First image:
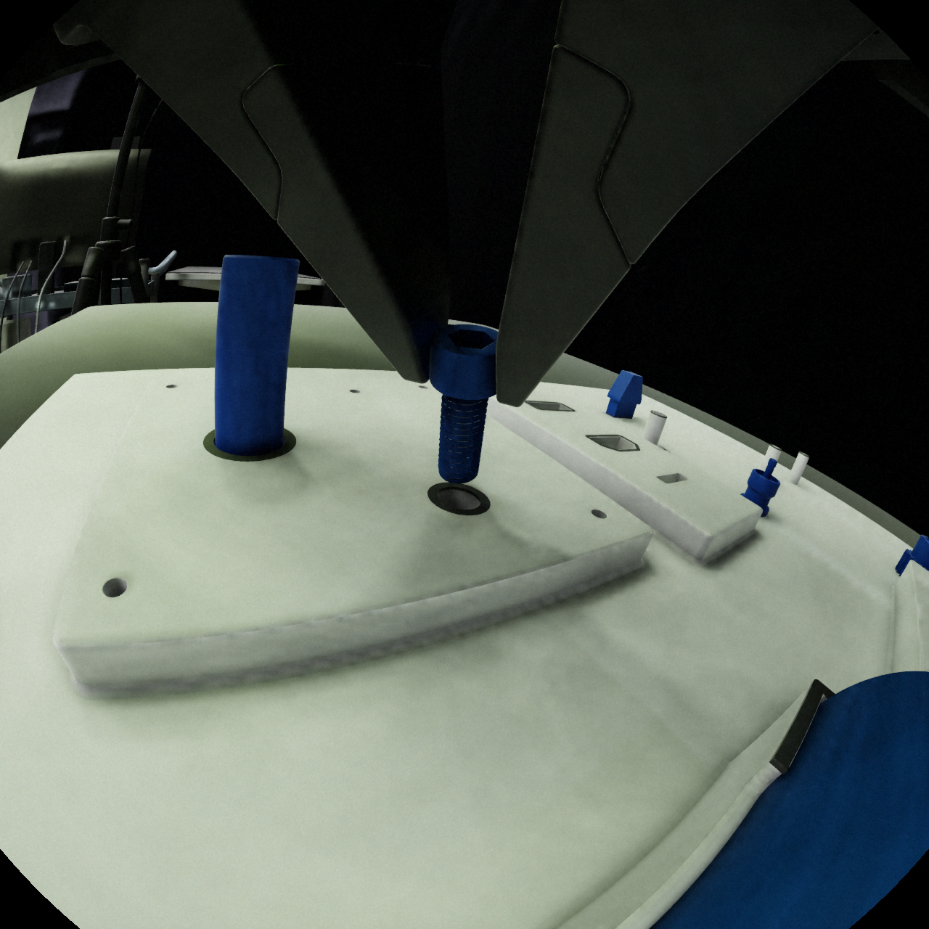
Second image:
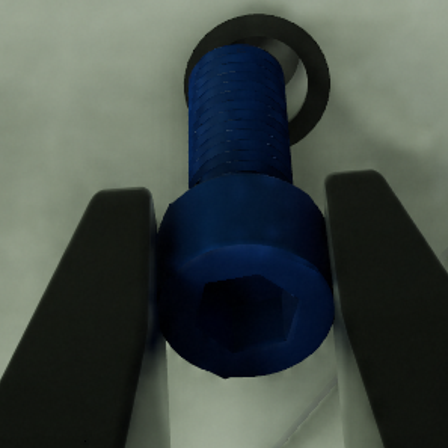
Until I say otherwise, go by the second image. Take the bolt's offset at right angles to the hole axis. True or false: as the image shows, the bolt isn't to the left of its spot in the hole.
False
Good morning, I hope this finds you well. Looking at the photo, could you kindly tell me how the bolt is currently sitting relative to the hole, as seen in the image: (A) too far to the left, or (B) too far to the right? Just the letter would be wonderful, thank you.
A
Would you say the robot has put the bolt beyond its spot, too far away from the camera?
No
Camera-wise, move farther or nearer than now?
Farther
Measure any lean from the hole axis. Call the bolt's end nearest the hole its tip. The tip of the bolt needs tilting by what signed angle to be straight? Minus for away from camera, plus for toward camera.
-18°
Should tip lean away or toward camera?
away
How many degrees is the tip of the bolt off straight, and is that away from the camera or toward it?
18°, toward the camera
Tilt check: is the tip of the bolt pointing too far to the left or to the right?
right
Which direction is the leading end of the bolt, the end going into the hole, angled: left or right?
right
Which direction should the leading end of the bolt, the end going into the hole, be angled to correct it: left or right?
left
